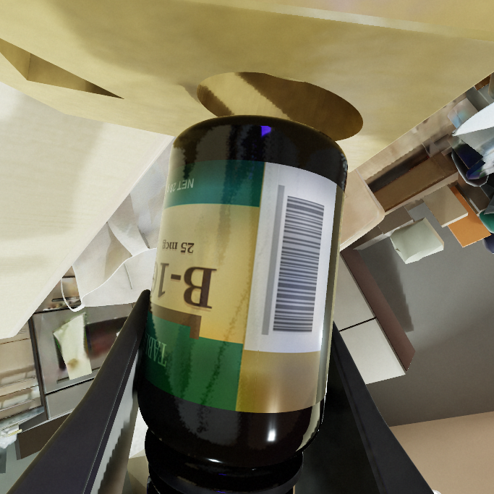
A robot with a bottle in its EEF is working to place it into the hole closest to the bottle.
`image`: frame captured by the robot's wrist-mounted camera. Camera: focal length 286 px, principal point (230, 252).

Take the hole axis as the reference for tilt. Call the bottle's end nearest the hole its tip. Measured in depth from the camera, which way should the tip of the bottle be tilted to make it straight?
Toward the camera

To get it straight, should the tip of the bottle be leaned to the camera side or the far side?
Lean it 12.6° to the camera side.

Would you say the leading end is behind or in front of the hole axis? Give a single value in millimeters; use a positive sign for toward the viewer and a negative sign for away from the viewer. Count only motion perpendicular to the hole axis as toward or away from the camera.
6

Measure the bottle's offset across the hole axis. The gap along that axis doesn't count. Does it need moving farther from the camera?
Yes.

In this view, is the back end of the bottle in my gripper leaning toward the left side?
No

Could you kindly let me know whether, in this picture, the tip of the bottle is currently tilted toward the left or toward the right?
The tip is tilted toward the left.

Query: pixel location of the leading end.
(257, 156)

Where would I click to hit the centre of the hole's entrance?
(276, 115)

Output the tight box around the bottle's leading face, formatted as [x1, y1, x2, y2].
[175, 109, 345, 184]

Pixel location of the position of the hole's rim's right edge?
(356, 133)

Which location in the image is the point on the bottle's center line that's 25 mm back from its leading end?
(247, 245)

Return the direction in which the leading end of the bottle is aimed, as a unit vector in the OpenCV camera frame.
[0.12, -0.99, 0.08]

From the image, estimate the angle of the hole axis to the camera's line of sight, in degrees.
71.7

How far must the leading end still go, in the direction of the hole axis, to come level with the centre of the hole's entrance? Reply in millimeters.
14 mm

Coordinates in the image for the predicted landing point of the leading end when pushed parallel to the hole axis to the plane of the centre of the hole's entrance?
(270, 105)

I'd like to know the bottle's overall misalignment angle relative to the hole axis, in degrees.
14.3

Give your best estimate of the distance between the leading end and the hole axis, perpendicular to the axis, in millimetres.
7
